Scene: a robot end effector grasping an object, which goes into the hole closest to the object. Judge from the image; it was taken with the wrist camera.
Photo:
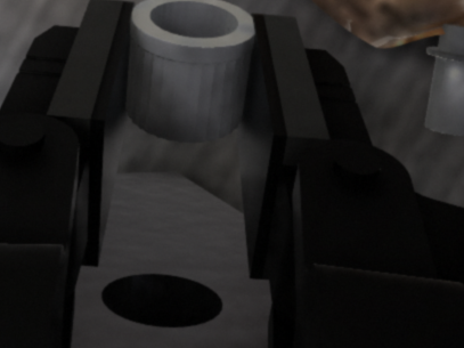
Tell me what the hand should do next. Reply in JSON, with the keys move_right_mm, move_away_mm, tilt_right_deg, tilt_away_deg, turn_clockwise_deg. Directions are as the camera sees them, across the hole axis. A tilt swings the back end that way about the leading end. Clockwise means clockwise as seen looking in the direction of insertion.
{"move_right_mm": -0.1, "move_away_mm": 0.0, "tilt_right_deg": 0, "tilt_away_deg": 20, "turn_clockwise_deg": 0}
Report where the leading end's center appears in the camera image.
(183, 112)
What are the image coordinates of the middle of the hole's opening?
(162, 298)
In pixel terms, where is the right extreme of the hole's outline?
(222, 304)
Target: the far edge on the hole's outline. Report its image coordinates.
(165, 274)
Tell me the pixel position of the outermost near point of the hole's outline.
(159, 326)
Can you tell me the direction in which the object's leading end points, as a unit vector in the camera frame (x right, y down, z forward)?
[-0.11, 0.89, 0.44]
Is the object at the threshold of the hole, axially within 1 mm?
no
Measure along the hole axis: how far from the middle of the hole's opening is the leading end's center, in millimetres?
31 mm
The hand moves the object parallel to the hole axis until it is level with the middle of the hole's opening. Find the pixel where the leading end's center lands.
(162, 298)
